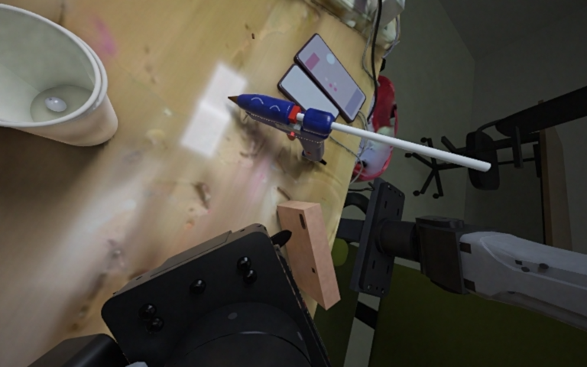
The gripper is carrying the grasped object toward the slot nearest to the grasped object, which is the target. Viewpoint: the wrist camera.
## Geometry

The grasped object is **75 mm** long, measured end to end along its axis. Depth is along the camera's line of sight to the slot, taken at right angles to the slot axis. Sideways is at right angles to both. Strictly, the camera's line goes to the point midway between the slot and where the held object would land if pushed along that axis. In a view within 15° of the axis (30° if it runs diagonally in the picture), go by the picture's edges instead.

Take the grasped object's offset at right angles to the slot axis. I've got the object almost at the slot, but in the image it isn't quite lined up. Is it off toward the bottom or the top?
bottom
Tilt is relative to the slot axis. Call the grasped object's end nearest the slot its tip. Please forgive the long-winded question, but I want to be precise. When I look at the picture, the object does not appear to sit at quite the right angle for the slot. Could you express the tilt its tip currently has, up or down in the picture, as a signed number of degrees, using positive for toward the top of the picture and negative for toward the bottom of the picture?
+9°
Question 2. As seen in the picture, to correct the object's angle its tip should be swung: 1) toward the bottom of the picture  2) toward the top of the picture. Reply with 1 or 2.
1
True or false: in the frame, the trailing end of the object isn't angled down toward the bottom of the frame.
False
